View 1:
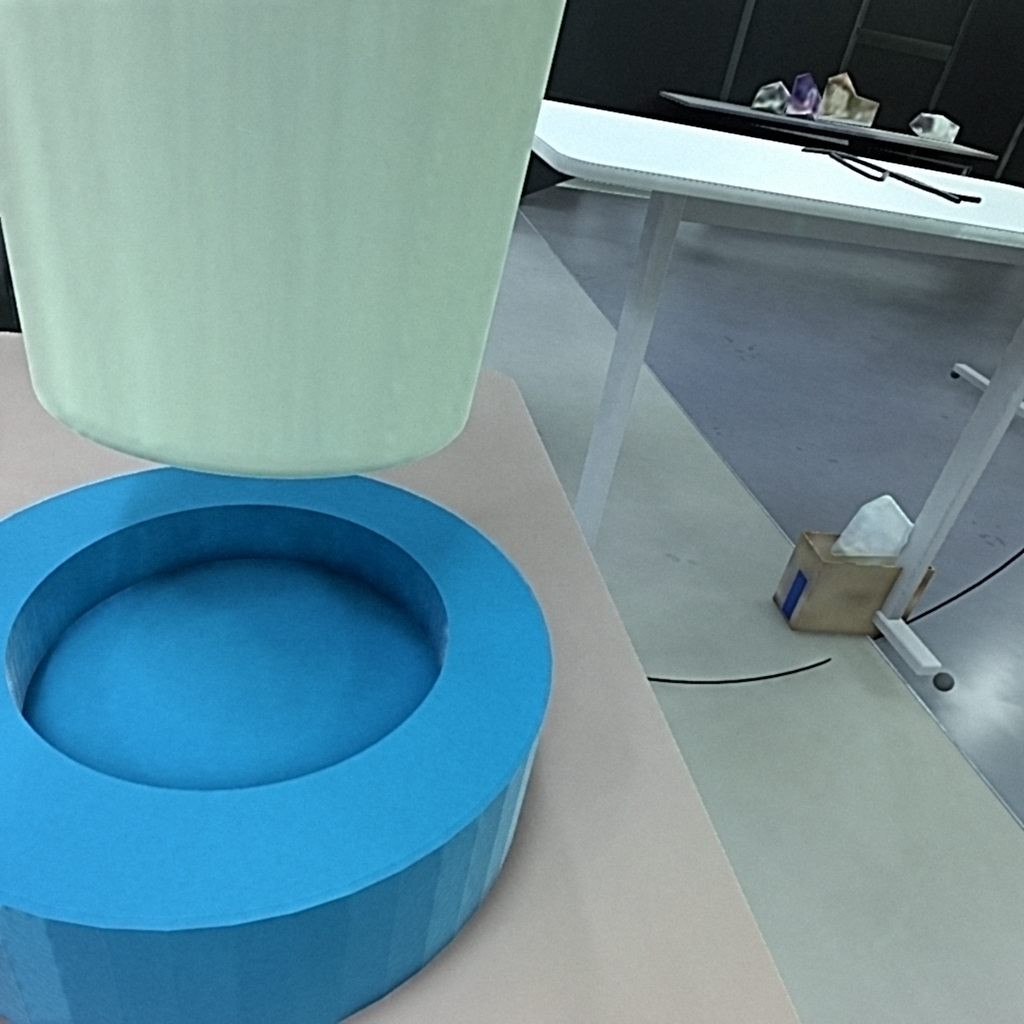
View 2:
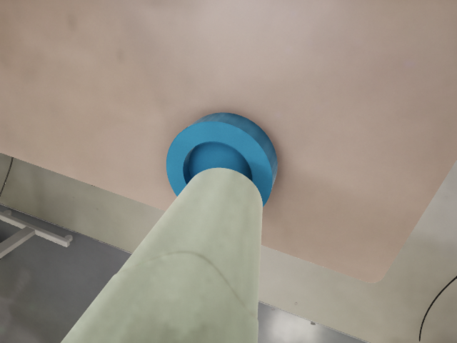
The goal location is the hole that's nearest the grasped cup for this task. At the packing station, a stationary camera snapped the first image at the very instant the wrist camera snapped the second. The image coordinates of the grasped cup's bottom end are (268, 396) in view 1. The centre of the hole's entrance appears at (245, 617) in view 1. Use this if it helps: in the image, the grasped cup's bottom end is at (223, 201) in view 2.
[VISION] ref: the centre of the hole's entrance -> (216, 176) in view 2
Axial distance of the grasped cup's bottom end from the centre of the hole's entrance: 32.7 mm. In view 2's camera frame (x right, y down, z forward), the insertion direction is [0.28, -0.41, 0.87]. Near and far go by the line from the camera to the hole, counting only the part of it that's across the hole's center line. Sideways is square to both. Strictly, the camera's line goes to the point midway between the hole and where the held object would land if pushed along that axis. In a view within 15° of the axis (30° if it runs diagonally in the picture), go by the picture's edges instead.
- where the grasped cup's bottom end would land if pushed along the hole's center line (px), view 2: (233, 184)
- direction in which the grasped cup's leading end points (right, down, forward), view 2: [0.19, -0.46, 0.87]

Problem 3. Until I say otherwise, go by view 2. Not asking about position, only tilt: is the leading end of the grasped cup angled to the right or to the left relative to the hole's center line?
left

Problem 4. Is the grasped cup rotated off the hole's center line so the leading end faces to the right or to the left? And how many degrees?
left, 6°
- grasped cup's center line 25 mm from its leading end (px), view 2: (216, 219)
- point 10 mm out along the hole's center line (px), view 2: (213, 180)
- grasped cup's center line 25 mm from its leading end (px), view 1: (273, 241)
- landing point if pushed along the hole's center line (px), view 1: (269, 554)
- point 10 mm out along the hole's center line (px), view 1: (243, 570)
